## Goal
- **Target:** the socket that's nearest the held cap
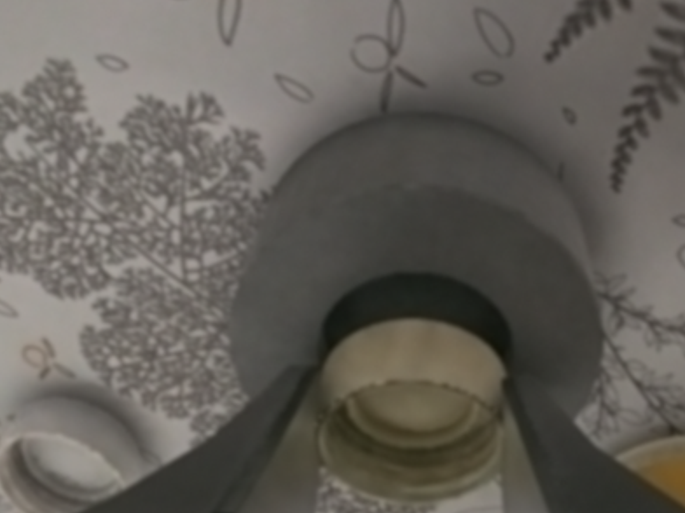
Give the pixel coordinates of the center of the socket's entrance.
(415, 355)
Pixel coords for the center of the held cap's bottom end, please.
(414, 385)
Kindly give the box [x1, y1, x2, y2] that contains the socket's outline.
[316, 271, 513, 429]
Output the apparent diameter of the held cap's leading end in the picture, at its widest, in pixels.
185 px
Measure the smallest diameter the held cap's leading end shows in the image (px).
126 px
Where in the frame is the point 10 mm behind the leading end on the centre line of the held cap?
(412, 432)
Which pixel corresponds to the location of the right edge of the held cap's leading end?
(506, 389)
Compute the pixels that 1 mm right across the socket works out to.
6.1
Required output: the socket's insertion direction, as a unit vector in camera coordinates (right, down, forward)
[0.04, -0.53, 0.85]
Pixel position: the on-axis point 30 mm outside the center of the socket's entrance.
(408, 482)
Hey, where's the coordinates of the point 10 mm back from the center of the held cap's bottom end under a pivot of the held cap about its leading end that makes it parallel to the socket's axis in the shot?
(412, 425)
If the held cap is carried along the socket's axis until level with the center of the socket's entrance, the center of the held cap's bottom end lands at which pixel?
(415, 370)
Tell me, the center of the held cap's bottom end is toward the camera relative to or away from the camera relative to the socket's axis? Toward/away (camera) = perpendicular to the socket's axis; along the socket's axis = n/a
away
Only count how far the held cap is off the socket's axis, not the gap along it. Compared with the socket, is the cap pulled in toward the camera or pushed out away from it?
Pushed out
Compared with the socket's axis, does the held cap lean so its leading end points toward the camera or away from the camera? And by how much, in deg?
toward, 8.3 degrees
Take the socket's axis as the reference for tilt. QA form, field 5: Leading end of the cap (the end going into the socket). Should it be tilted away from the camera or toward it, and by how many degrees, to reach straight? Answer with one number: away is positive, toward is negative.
8.3°
